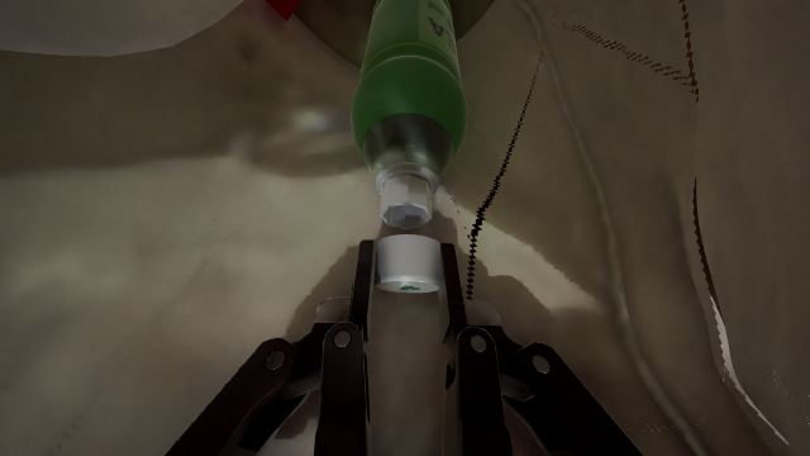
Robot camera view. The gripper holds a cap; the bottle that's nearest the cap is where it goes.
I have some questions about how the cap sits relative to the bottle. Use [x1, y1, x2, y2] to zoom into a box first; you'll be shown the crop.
[320, 160, 470, 310]
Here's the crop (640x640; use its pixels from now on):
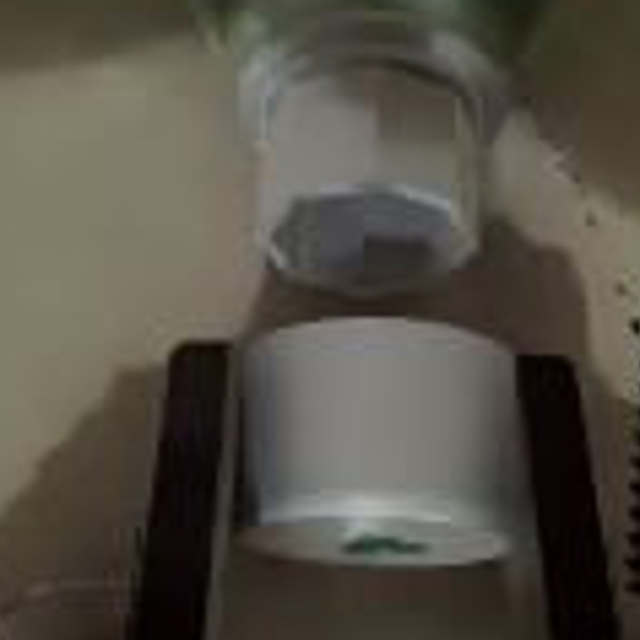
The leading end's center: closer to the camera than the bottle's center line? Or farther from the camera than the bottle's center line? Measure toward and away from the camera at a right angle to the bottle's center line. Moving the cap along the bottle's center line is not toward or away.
Farther
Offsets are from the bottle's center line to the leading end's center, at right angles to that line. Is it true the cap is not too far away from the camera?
No
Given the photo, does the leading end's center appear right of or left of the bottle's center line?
Right
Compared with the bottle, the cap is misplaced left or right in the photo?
Right
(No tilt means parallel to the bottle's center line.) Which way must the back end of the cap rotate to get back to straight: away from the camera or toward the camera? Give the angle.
Toward the camera, 6°
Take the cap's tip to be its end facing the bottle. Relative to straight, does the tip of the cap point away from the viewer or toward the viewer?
toward
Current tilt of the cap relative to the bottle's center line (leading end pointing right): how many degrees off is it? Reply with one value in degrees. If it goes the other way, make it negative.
0
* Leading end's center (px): (381, 369)
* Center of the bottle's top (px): (366, 243)
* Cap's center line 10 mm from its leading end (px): (378, 458)
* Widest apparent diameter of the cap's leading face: 276 px
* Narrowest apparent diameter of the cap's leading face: 92 px
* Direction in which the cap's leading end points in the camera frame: [0.04, -0.91, 0.40]
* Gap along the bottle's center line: 13 mm
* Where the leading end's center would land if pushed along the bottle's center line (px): (384, 268)
